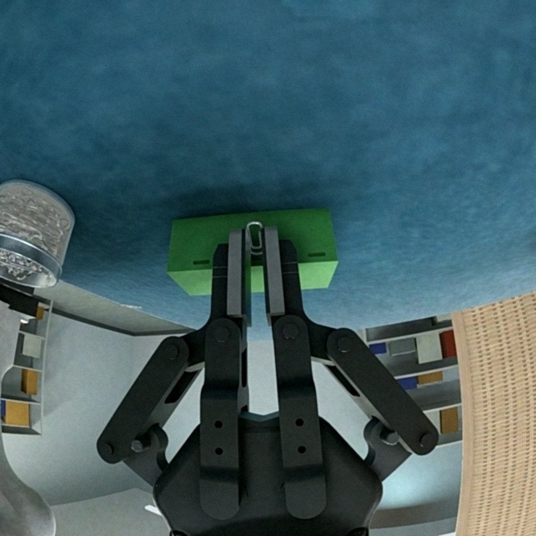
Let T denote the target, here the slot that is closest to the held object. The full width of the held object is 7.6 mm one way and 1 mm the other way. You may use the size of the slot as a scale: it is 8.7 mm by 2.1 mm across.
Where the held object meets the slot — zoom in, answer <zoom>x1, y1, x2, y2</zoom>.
<zoom>200, 200, 300, 300</zoom>
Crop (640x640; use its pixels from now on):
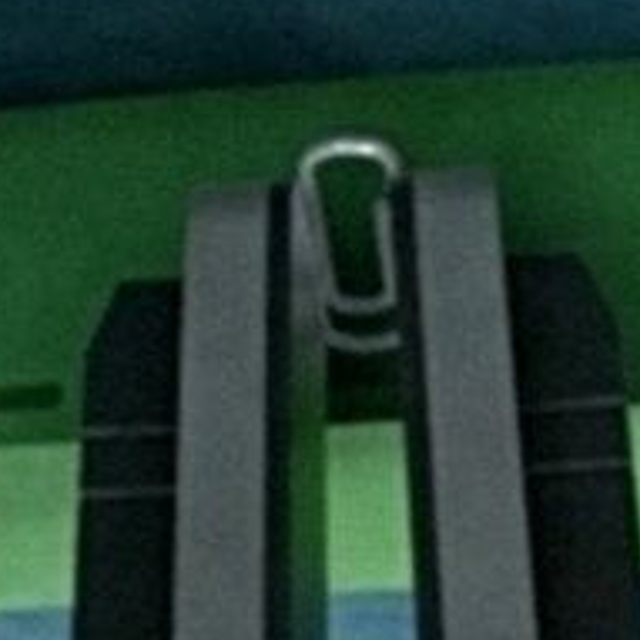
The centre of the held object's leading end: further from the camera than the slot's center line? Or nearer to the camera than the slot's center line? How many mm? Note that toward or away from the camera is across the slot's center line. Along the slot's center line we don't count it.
further, 2.2 mm
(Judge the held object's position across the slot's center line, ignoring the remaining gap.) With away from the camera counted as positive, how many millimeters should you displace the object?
-2.2 mm
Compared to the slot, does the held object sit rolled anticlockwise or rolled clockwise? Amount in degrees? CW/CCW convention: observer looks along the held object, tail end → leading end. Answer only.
0 degrees
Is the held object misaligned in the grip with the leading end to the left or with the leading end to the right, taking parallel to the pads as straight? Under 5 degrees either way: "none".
none
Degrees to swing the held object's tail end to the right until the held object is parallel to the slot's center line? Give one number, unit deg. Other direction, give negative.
-1
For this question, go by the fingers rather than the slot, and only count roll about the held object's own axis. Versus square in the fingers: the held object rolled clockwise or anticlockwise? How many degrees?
0 degrees
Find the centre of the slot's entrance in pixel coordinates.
(373, 373)
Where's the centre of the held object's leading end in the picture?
(370, 346)
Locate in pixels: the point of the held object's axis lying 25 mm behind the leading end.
(341, 174)
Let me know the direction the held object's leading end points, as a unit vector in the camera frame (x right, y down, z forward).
[0.04, 0.40, 0.92]
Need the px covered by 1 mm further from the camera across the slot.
11.8
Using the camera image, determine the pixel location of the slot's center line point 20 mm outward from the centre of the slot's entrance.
(344, 243)
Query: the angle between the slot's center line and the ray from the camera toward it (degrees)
26 degrees
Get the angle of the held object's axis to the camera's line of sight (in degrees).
27 degrees
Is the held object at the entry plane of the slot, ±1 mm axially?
yes
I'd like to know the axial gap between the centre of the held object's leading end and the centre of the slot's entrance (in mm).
0.2 mm
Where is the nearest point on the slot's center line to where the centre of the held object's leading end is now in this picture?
(372, 372)
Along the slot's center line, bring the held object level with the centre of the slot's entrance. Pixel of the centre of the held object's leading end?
(370, 347)
